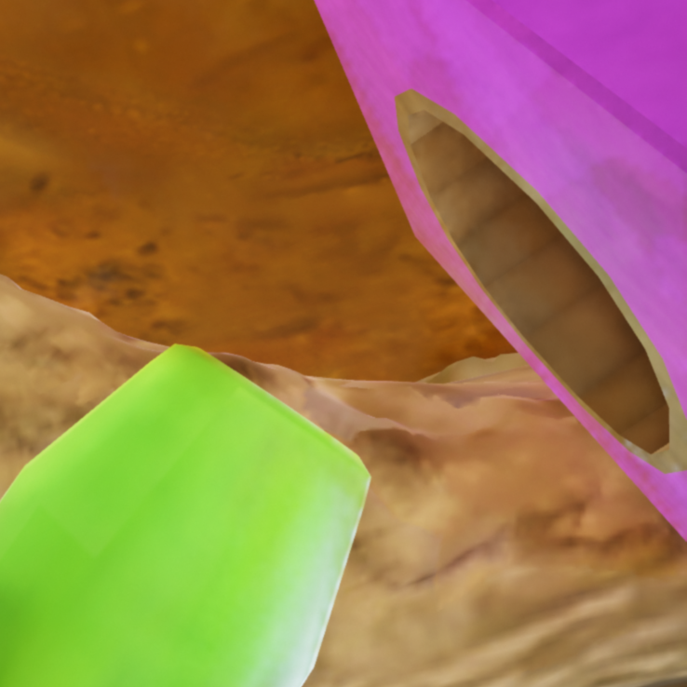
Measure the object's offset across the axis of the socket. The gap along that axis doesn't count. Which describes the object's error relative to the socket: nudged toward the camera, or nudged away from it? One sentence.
It's nudged away from the camera.

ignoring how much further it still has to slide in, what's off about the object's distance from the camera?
it's too far

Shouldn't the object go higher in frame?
No

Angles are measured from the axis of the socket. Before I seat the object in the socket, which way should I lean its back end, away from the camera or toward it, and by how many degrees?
Away from the camera, by 5 degrees.

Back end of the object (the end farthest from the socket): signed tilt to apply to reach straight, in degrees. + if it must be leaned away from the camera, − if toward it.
5°

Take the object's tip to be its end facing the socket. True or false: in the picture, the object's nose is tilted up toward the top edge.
True

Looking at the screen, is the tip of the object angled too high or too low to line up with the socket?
Too high

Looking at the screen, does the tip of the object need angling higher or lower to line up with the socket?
Lower
